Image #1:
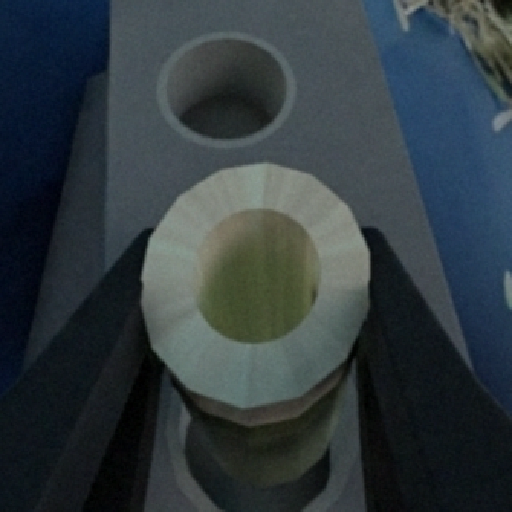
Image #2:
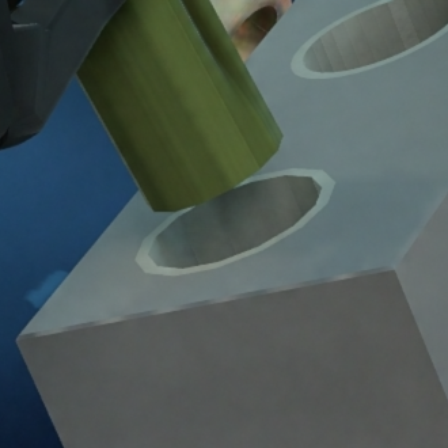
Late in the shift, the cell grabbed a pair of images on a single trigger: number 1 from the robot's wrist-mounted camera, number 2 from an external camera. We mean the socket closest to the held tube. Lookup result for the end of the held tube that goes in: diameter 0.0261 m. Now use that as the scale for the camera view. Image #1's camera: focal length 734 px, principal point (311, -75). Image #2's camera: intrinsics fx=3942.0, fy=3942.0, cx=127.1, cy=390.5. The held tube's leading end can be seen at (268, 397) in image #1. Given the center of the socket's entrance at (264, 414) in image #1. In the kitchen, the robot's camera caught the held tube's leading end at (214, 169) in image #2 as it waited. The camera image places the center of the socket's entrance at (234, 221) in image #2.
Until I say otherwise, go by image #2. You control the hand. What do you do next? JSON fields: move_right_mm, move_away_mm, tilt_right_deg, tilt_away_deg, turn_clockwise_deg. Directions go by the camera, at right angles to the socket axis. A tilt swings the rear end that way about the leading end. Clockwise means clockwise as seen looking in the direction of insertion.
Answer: {"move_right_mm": -0.3, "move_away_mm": -0.2, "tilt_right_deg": 6, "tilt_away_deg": 0, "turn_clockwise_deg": 0}
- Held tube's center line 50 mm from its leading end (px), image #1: (259, 309)
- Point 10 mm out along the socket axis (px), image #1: (267, 399)
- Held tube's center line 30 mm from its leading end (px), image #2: (132, 20)
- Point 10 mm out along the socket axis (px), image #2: (213, 170)
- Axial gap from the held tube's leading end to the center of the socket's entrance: 9.8 mm
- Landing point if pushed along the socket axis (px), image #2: (236, 220)
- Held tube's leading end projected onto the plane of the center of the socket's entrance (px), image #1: (265, 412)

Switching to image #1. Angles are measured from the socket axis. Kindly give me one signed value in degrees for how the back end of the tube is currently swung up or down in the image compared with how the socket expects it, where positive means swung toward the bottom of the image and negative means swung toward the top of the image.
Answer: +3°

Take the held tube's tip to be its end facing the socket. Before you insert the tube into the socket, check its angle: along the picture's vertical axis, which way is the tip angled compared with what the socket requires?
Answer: Up

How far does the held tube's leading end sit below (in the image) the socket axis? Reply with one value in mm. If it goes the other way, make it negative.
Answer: -0.4
